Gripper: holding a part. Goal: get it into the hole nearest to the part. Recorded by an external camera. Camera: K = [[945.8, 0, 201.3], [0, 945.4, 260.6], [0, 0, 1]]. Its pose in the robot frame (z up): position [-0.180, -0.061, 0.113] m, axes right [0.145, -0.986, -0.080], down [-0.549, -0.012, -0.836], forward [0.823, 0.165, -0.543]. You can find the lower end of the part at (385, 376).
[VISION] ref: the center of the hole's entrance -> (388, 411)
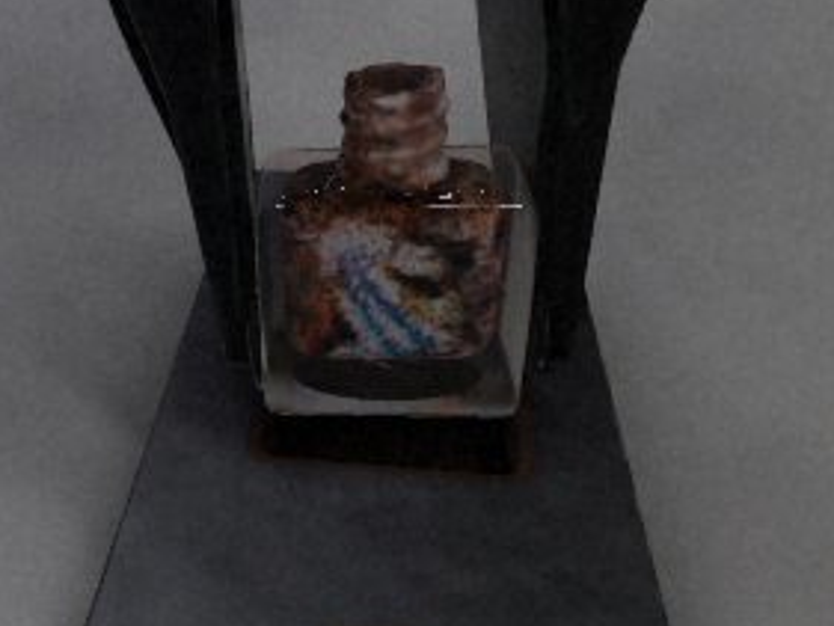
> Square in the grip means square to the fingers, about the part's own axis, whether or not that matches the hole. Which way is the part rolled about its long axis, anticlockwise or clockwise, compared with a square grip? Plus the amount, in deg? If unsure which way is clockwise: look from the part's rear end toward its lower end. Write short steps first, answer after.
Across its lower end, its midline runs from (267, 375) to (508, 377)
Square in the fingers, that would run from (267, 378) to (507, 373)
So it's rolled about 2° clockwise
Final answer: clockwise, 2°

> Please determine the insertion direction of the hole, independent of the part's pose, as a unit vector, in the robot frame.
[0.00, 0.00, -1.00]

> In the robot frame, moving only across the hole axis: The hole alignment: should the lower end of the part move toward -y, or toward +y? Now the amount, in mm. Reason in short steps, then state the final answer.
Move to the right ≈ 0.6 mm, along [-0.04, -1.00, 0.00]
Move away from the viewer ≈ 1.6 mm, along [1.00, -0.04, 0.00]
y: 0.6 × -1.0 + 1.6 × -0.04 = -0.7 mm
Final answer: -y, 0.7 mm

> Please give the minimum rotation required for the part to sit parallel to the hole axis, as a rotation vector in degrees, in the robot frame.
[0, -2, 0]

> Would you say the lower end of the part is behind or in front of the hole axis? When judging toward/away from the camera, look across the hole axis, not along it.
in front

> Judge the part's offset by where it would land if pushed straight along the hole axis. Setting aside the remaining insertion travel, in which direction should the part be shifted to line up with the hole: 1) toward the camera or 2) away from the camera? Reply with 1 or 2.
2

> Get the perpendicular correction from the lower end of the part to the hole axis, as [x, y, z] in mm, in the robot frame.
[1.6, -0.7, 0.0]

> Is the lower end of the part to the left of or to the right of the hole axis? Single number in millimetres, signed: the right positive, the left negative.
-0.6

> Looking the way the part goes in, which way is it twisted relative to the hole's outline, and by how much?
Counterclockwise, 5°

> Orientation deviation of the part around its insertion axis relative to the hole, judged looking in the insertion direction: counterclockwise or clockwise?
counterclockwise

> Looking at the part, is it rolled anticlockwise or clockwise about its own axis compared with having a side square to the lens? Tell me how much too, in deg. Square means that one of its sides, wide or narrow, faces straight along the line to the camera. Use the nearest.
anticlockwise, 4°

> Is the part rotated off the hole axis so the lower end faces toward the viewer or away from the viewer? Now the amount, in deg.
toward, 2°
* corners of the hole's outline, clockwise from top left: (276, 356), (510, 370), (523, 477), (256, 456)
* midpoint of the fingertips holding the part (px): (395, 352)
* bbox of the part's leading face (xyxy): [263, 335, 520, 424]
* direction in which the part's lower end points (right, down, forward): [0.08, 0.85, 0.52]
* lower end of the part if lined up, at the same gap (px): (390, 369)
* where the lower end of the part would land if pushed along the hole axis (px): (384, 418)
